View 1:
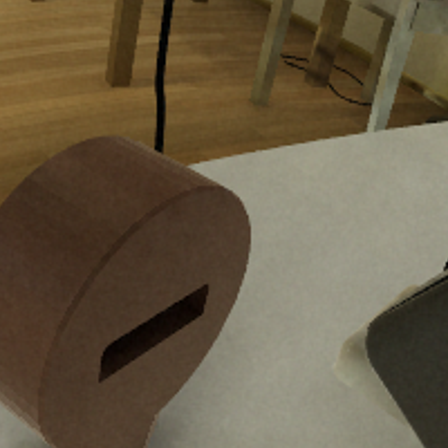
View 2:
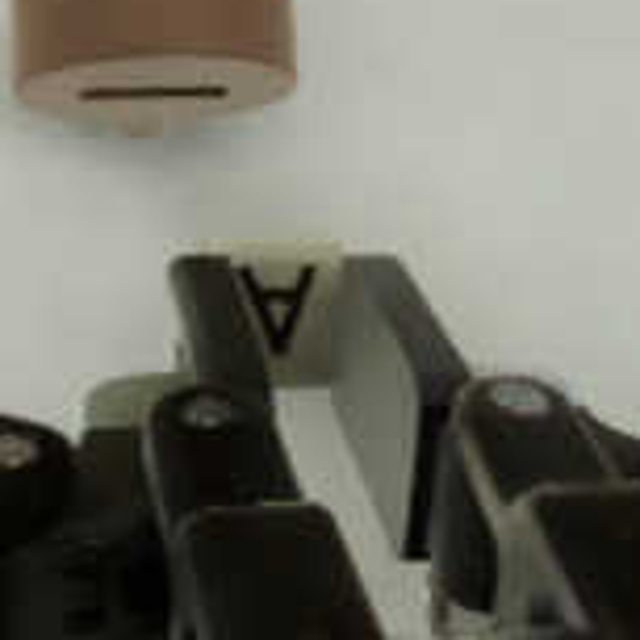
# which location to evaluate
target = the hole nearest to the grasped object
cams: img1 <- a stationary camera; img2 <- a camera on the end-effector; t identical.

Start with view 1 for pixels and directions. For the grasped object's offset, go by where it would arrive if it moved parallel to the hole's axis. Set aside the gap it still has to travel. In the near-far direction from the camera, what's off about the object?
It's too far from the camera.

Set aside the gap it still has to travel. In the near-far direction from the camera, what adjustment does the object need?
Move it nearer the camera.

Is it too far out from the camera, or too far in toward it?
Too far out from the camera, 4.6 mm.

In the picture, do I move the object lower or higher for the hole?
Move it lower in the picture.

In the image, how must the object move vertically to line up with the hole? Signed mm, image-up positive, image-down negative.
-15.3 mm

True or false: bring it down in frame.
True
